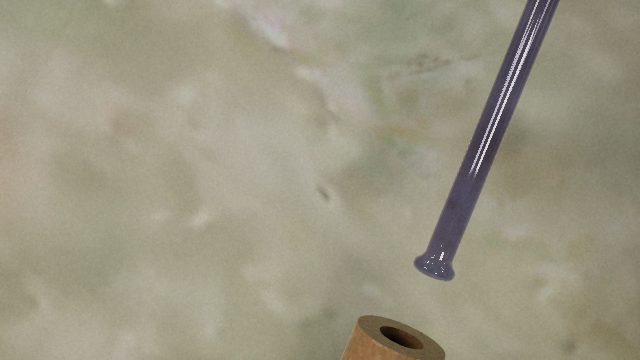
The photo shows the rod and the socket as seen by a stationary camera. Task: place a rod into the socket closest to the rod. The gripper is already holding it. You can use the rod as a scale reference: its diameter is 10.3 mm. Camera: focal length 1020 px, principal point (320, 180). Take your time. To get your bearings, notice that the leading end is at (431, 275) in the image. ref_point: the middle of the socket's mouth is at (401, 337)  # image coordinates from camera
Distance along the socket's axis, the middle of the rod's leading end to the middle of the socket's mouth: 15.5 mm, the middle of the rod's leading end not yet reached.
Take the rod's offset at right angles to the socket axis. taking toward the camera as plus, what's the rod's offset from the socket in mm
-4.5 mm
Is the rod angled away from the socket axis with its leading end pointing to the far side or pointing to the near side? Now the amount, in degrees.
Near side, 1.0°
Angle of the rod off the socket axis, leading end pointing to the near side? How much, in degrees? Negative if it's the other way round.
1.0
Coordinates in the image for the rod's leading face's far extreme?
(433, 270)
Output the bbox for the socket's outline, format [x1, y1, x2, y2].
[379, 326, 423, 349]
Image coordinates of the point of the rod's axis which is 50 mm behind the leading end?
(513, 74)
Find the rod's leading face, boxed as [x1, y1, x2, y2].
[410, 265, 451, 284]
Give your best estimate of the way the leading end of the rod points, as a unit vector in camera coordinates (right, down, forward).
[-0.35, 0.92, 0.17]
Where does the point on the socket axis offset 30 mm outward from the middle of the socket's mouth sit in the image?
(450, 220)
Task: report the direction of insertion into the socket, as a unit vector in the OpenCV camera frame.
[-0.35, 0.91, 0.19]
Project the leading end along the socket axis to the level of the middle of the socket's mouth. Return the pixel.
(406, 333)
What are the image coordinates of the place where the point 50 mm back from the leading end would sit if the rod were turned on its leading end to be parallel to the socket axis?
(515, 74)
